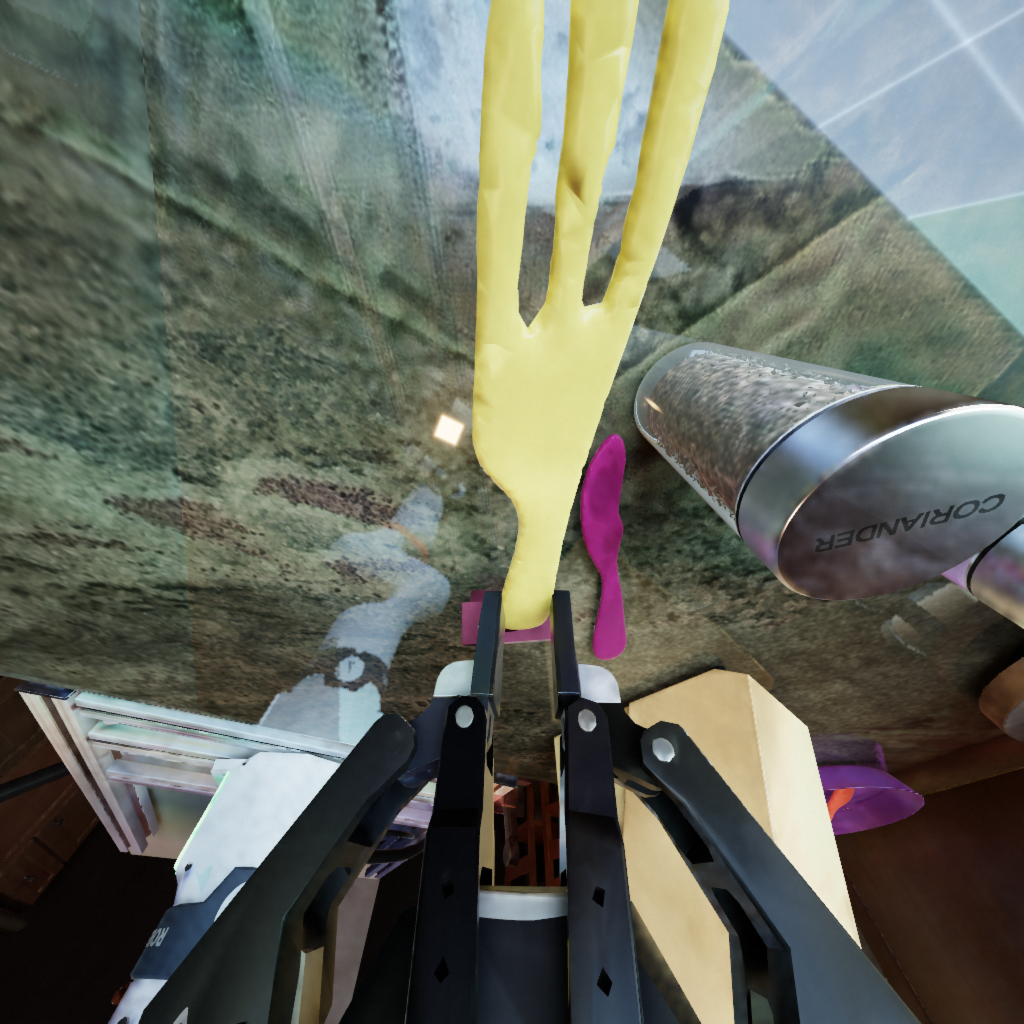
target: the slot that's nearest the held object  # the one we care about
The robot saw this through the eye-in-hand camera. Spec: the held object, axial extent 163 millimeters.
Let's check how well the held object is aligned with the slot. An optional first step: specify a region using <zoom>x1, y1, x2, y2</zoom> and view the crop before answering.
<zoom>450, 540, 600, 690</zoom>
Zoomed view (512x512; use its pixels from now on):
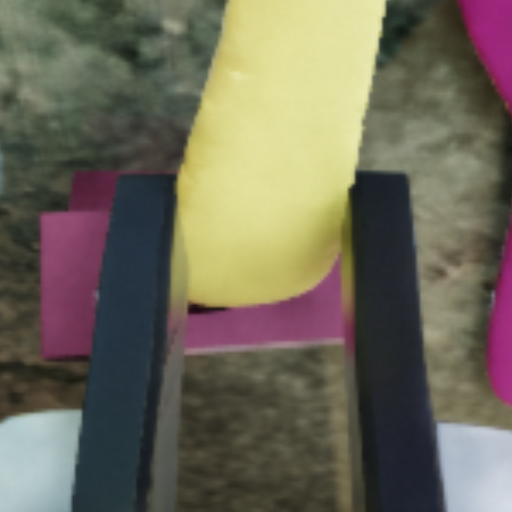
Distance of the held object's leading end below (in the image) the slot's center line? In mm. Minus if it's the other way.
0.8
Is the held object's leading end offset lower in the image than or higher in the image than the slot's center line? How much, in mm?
lower, 0.8 mm
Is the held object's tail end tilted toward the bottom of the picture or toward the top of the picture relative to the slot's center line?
up
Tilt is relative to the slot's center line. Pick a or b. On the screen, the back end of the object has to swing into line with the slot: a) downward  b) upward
a
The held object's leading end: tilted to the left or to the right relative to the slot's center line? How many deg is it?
0°
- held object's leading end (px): [241, 298]
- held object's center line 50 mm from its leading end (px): [259, 148]
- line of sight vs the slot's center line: 4°
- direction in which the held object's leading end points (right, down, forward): [-0.01, 0.60, 0.80]
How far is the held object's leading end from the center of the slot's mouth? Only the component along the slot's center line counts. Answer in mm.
Unclear when looking along the axis: probably 0 to 11 mm. A side view would settle it.
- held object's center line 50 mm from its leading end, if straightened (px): [266, 261]
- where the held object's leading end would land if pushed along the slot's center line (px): [241, 299]
